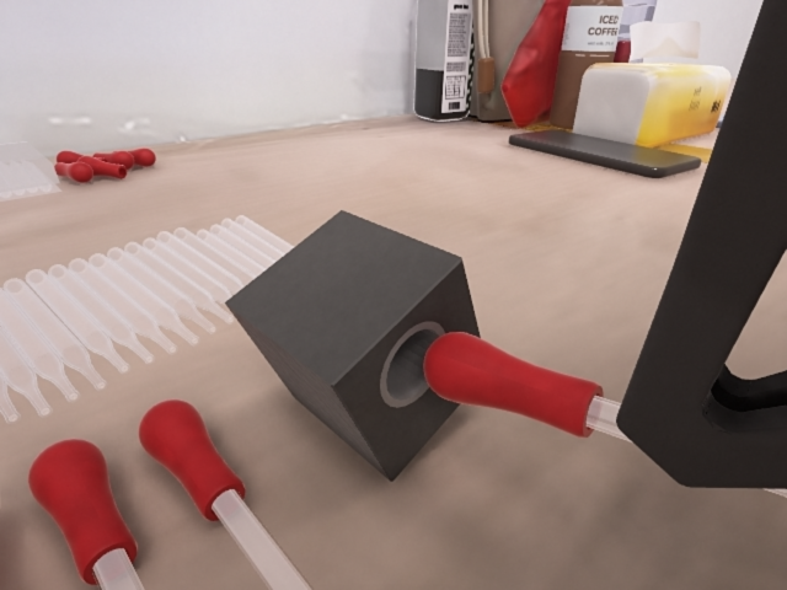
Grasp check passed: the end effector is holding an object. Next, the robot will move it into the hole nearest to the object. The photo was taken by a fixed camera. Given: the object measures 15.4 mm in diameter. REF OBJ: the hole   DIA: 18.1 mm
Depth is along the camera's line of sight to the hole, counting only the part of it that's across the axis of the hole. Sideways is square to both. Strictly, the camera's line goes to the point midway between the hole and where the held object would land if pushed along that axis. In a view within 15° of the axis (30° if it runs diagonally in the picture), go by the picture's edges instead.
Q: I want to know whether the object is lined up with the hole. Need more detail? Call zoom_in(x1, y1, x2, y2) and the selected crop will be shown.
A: zoom_in(350, 250, 660, 560)
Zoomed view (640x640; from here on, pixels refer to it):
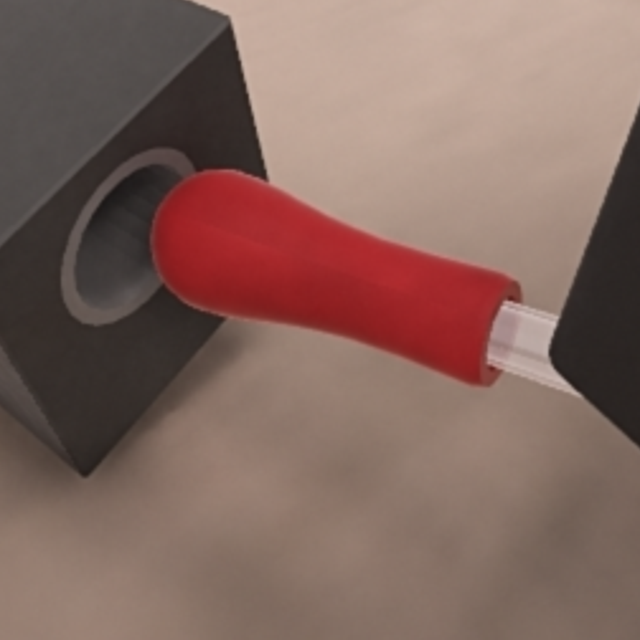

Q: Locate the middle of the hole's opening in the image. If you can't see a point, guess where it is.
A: [133, 237]

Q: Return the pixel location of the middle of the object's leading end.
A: [165, 221]

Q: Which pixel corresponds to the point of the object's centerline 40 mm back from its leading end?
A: [529, 343]

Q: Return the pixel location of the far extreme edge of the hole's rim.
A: [170, 258]

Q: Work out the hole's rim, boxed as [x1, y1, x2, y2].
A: [73, 163, 187, 310]

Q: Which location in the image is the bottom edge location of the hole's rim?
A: [91, 308]

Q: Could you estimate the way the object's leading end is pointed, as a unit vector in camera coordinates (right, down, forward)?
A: [-0.76, -0.19, 0.63]

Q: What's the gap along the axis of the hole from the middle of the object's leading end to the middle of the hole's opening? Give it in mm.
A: 1 mm

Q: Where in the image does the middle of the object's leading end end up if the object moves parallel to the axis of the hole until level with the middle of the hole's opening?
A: [156, 216]

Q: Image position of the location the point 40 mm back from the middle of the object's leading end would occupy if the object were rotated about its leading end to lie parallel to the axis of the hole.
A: [500, 419]

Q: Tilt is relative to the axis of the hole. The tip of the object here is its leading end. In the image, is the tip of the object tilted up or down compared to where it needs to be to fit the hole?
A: down

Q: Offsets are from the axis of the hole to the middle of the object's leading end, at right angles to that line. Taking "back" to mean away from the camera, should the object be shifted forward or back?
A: forward

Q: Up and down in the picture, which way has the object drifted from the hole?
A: Up

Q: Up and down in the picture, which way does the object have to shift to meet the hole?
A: Down
